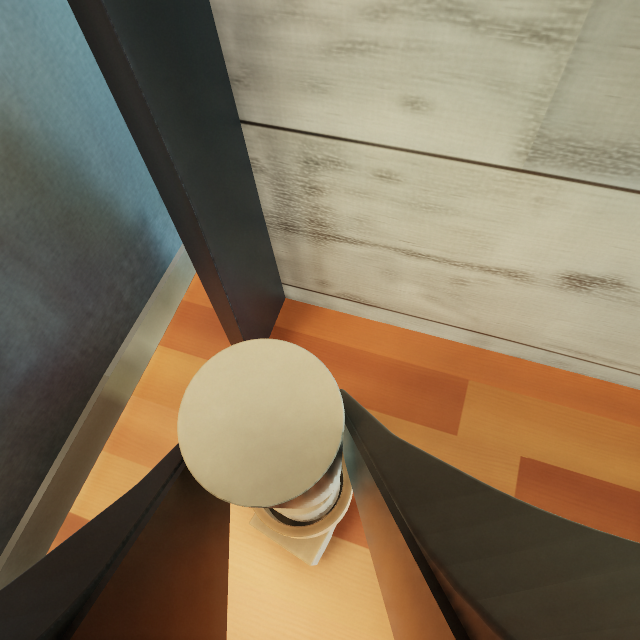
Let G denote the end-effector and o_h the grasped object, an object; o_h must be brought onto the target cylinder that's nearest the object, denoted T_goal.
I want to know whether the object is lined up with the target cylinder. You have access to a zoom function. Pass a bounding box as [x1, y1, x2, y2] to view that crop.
[160, 300, 470, 610]
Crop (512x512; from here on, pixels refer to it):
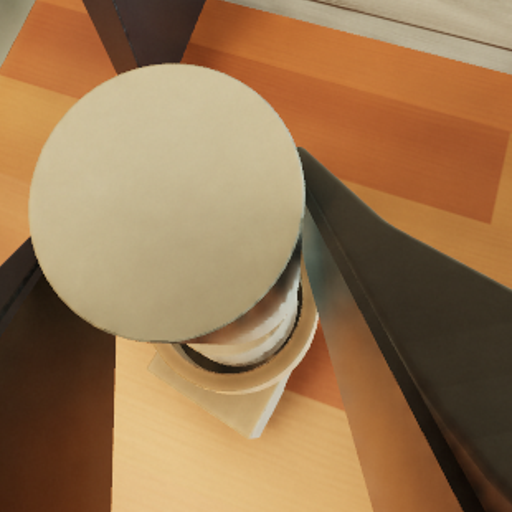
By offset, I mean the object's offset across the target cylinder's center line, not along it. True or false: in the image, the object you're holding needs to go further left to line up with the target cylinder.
True
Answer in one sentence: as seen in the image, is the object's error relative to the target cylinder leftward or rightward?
Its error is rightward.
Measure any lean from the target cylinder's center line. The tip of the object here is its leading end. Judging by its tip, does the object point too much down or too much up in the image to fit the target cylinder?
up
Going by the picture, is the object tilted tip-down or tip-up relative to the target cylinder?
tip-up
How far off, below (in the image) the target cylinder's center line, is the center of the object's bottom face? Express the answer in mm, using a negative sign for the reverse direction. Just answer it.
-2.0
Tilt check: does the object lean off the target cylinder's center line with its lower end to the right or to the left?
Left
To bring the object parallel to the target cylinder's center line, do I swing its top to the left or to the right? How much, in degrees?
2 deg left
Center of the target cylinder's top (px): (225, 283)
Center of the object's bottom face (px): (231, 270)
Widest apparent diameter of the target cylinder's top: 142 px
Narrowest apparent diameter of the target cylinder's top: 132 px
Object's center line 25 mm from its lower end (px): (220, 258)
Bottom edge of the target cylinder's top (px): (224, 357)
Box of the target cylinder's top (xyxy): [158, 216, 293, 356]
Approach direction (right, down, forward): [0.07, 0.45, 0.89]
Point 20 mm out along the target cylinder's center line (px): (213, 266)
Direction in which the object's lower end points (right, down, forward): [0.04, 0.37, 0.93]
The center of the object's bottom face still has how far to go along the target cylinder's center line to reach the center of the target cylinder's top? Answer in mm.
Hard to tell when looking along the axis: probably 0 to 13 mm. A side view would settle it.
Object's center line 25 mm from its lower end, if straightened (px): (216, 246)
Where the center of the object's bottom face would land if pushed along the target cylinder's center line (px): (232, 273)
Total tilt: 5 deg
